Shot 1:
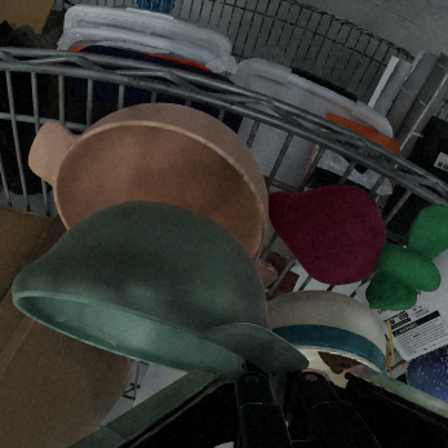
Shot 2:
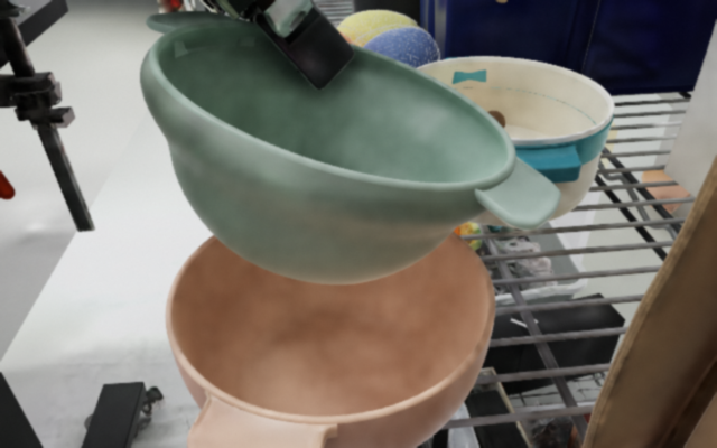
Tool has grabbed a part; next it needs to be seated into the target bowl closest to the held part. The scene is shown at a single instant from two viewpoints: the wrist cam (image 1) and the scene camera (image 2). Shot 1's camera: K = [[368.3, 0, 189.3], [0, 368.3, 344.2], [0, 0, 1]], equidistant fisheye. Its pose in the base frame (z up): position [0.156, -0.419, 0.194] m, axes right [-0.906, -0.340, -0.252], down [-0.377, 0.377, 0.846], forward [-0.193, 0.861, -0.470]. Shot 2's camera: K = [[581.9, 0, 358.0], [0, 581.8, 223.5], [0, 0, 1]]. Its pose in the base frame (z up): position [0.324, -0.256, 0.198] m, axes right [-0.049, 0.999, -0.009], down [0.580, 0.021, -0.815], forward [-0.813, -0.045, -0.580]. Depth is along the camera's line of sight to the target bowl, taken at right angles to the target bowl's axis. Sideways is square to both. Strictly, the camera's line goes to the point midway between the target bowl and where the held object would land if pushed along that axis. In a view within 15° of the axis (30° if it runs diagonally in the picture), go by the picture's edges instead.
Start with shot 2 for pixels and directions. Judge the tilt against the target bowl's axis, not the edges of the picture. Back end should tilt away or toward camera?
toward
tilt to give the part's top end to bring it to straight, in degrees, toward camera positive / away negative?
+2°
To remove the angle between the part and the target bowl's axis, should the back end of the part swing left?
yes
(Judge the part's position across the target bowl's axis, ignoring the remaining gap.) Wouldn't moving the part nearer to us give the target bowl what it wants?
Yes
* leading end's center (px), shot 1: x=171, y=245
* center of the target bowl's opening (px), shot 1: x=153, y=221
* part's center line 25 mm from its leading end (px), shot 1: x=156, y=293
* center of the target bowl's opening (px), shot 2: x=332, y=284
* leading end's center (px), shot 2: x=305, y=218
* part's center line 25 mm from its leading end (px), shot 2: x=323, y=159
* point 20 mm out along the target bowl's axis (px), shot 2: x=330, y=241
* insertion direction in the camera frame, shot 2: [0.01, 0.81, 0.58]
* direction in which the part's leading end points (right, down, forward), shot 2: [-0.29, 0.82, 0.50]
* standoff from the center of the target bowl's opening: 20.1 mm
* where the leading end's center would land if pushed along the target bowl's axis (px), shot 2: x=309, y=260
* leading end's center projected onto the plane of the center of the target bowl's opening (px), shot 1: x=182, y=219
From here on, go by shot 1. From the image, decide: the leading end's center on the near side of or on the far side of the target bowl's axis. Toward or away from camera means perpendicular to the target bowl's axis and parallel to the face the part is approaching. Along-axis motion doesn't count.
near side
